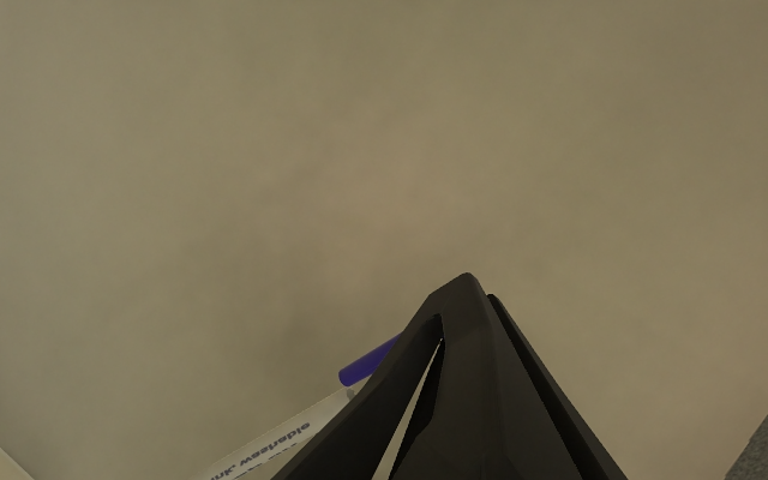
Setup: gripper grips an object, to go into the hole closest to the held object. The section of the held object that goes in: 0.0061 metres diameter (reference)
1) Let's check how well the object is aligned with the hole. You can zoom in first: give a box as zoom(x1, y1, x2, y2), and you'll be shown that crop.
zoom(270, 310, 410, 450)
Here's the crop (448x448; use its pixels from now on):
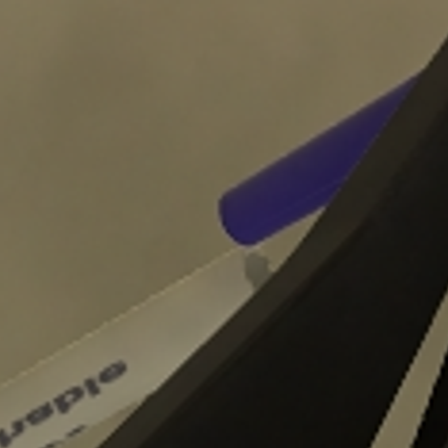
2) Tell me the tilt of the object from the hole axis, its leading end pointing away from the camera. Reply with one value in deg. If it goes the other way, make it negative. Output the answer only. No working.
26
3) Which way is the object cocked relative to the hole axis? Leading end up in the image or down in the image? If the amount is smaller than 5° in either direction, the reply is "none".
none
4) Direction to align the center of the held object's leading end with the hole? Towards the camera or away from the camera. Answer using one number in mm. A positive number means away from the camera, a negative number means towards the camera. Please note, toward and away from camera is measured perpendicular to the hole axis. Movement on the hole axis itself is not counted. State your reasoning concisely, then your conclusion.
Leading end at (243, 215), hole at (262, 280)
Gap along the axis ≈ 3.8 mm
Pushed straight in, it lands at (211, 234)
Its miss has a component of 25.0 px towards the camera
Scale that way ≈ 3.66 px/mm
Offset = 25.0 / 3.66 = 6.8 mm
Final answer: 6.8
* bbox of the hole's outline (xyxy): [244, 249, 281, 311]
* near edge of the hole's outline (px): (252, 286)
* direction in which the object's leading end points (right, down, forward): [-0.66, 0.52, 0.55]
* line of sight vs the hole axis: 70°
